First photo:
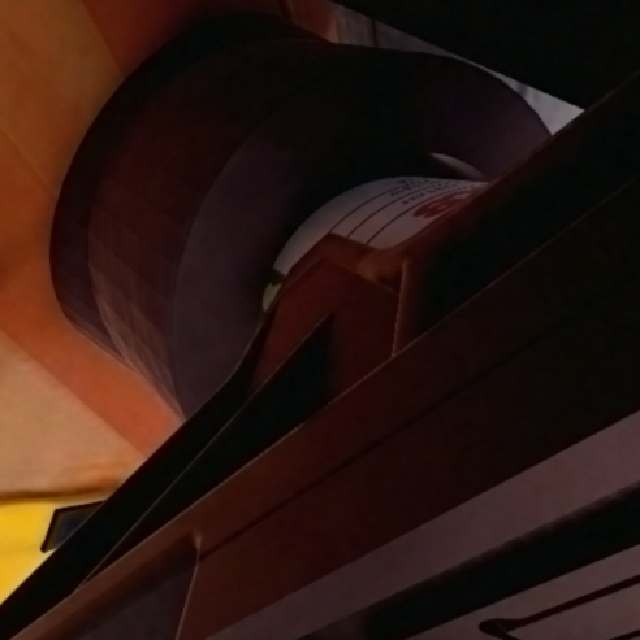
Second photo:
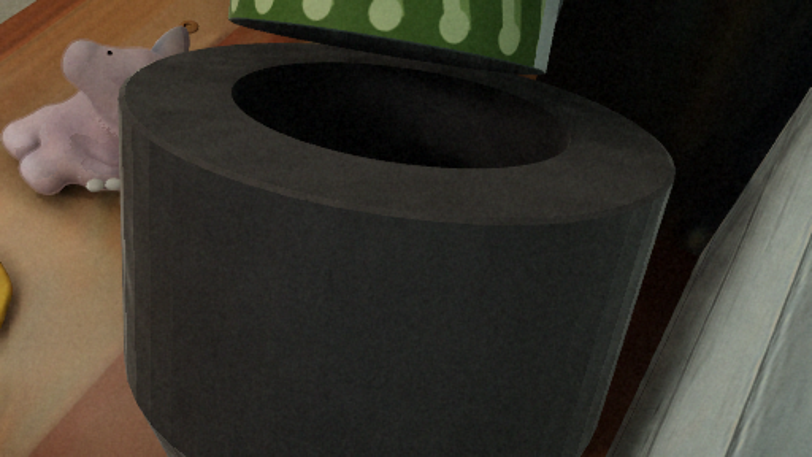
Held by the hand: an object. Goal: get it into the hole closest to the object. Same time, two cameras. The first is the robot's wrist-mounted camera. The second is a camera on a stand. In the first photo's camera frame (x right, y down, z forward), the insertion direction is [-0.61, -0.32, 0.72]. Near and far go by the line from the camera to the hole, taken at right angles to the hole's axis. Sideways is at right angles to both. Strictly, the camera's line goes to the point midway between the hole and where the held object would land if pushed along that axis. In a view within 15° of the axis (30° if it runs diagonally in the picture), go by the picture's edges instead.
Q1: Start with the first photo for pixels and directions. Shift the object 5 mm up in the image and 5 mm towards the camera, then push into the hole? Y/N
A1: No. That move goes the wrong way. Swing the object's back end 14.3° away from the camera, pivoting on its leading end. Move the object 5 mm up in the image and 5 mm away from the camera. Then slide it straight in.

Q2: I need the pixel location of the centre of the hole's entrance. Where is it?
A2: (410, 304)

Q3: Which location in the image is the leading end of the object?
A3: (409, 328)

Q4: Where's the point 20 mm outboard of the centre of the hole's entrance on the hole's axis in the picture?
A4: (461, 331)

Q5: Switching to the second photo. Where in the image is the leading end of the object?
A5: (388, 49)

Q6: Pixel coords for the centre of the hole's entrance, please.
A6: (403, 106)

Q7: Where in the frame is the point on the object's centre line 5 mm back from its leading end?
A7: (392, 25)

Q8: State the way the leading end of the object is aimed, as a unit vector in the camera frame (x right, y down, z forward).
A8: [-0.16, 0.97, 0.18]

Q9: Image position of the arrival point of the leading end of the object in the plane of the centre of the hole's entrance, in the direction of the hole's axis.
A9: (382, 96)

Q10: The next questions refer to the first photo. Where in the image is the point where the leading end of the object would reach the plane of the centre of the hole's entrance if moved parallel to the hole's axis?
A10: (384, 314)

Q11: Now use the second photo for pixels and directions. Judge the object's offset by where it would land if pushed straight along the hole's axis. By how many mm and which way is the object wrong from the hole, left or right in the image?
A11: 5 mm left

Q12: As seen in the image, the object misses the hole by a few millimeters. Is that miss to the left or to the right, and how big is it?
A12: To the left, 5 mm
